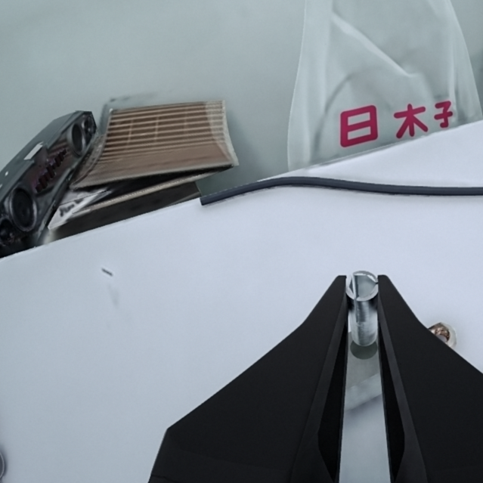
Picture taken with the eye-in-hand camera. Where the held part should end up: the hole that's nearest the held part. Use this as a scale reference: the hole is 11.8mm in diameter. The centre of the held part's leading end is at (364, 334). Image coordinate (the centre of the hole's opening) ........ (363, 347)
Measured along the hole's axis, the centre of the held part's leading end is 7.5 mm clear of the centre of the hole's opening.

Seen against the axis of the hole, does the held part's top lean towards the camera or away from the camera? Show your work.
If it were straight, the held part would be seen about 28° from end-on
It's seen about 19° from end-on
Its top leans 28 - 19 = 9° towards the camera, so its lower end points away from the camera
Answer: Towards
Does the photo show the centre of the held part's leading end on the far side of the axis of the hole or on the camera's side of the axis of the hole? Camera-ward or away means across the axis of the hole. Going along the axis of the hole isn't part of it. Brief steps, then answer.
Lower end at (364, 334), hole at (363, 347)
Gap along the axis ≈ 7.5 mm
Pushed straight in, it lands at (364, 342)
Its miss has a component of 5.2 px away from the camera
Scale that way ≈ 1.98 px/mm
Offset = 5.2 / 1.98 = 2.6 mm
Answer: Far side
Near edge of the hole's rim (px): (363, 359)
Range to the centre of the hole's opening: 15.0 cm
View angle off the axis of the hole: 25°
